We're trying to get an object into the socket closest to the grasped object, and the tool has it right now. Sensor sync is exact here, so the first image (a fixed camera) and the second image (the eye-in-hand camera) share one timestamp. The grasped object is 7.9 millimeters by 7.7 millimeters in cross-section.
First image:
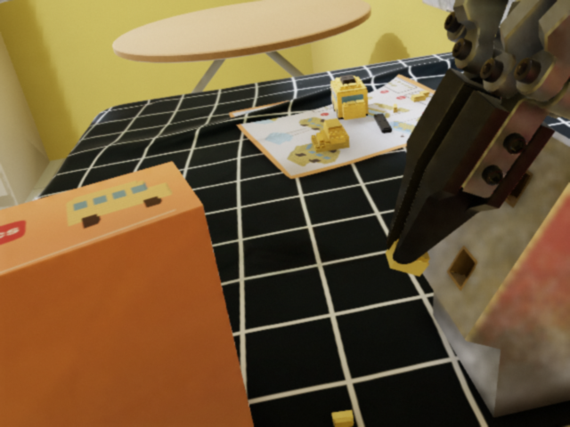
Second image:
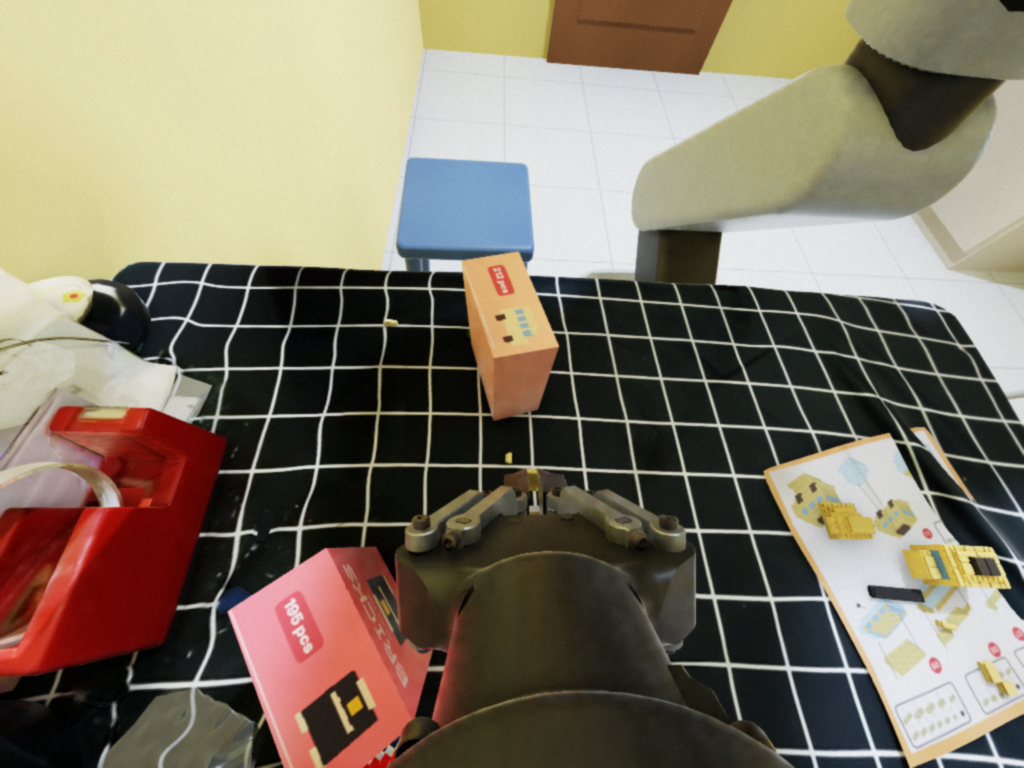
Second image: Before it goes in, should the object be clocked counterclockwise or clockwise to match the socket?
counterclockwise
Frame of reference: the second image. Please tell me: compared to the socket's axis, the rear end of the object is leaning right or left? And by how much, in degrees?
0.3° right
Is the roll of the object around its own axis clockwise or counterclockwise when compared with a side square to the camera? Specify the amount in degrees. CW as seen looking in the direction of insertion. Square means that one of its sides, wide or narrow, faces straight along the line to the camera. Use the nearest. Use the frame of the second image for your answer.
Hard to tell from this view: probably between 24.0° clockwise and 13.0° counterclockwise. A closer look or another angle would help.
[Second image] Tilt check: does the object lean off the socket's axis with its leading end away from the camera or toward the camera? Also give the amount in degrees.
0.4° away
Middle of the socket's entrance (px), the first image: x=461, y=267
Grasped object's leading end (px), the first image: x=422, y=260
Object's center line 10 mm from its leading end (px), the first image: x=397, y=253
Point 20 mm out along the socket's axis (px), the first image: x=413, y=253
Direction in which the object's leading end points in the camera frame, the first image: [0.92, 0.27, 0.28]
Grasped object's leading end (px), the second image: x=531, y=489
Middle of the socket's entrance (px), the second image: x=533, y=515
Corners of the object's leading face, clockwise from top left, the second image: x=525, y=486, x=537, y=487, x=537, y=492, x=524, y=491
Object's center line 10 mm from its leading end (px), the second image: x=531, y=473
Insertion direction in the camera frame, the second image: [-0.03, 1.00, 0.07]
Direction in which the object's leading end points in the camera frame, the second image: [-0.03, 1.00, 0.07]
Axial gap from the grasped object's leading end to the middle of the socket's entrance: 16.4 mm
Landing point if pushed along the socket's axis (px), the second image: x=530, y=515
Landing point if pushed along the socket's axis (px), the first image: x=462, y=272
